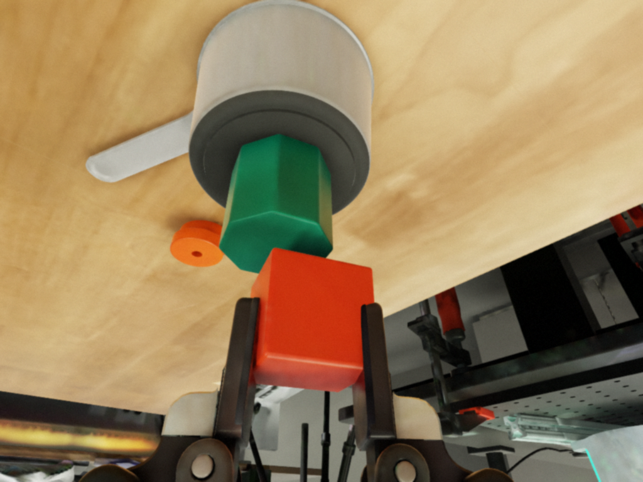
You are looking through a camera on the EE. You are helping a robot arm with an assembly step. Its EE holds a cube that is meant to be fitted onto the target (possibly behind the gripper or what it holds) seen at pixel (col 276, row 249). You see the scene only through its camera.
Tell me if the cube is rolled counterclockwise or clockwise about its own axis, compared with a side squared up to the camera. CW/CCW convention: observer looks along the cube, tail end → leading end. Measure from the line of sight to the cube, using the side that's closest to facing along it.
Clockwise
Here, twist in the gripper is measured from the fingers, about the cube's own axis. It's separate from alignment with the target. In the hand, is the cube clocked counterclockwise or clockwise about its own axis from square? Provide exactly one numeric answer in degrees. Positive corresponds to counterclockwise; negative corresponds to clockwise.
-17
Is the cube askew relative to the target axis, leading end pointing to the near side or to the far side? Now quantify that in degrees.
Near side, 2 degrees
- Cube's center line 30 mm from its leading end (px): (307, 367)
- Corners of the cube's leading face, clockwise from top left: (273, 244), (374, 266), (338, 301), (251, 286)
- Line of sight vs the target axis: 55 degrees
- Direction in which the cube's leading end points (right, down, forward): [0.01, -0.83, 0.56]
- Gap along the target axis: 11 mm
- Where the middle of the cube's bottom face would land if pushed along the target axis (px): (310, 250)
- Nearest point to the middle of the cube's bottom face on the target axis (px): (274, 276)
